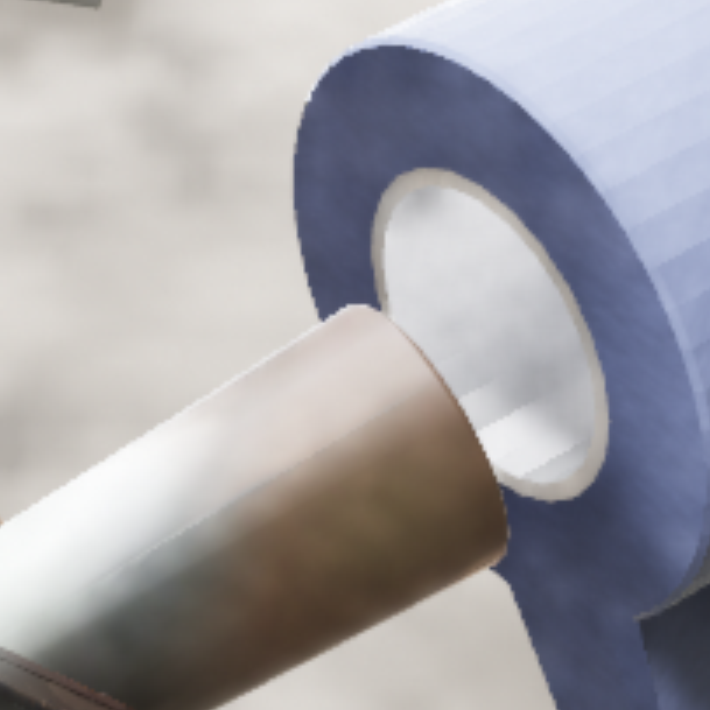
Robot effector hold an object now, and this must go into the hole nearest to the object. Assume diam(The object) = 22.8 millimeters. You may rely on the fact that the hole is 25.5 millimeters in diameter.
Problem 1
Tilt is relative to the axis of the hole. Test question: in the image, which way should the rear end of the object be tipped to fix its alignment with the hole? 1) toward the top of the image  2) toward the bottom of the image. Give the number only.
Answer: 1
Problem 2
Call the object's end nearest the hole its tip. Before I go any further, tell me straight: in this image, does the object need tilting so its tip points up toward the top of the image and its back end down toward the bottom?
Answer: No
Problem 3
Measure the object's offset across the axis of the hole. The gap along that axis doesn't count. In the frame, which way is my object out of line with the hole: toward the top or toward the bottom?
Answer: bottom
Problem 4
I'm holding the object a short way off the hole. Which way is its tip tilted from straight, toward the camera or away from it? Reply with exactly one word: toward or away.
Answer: toward
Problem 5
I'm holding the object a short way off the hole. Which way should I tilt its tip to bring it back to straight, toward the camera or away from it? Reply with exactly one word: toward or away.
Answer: away
